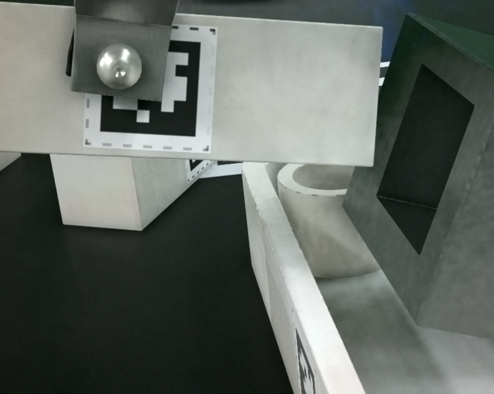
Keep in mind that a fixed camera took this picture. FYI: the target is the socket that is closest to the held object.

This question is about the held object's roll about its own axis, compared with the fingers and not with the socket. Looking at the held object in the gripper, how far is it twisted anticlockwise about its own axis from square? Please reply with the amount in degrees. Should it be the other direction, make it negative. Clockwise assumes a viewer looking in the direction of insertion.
+13
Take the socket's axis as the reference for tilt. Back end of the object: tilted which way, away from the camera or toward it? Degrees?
Away from the camera, 6°
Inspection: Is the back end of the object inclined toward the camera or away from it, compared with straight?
The back end is inclined 6° away from the camera.
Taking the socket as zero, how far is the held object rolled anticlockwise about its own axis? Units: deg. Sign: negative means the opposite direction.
+13
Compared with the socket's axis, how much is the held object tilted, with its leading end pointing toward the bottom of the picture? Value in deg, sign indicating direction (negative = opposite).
-11
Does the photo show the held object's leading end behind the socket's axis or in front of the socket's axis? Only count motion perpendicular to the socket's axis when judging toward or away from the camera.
Behind
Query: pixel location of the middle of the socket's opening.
(420, 155)
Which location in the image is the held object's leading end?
(362, 94)
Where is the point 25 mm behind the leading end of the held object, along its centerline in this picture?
(253, 88)
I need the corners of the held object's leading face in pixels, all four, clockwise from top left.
(352, 29), (383, 26), (373, 167), (343, 152)
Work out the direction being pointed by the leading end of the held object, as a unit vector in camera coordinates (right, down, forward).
[0.98, 0.03, 0.17]
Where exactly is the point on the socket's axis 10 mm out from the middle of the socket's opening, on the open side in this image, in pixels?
(378, 145)
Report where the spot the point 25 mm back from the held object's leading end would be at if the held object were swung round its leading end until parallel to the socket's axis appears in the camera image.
(258, 68)
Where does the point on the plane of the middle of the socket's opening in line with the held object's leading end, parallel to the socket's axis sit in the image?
(400, 103)
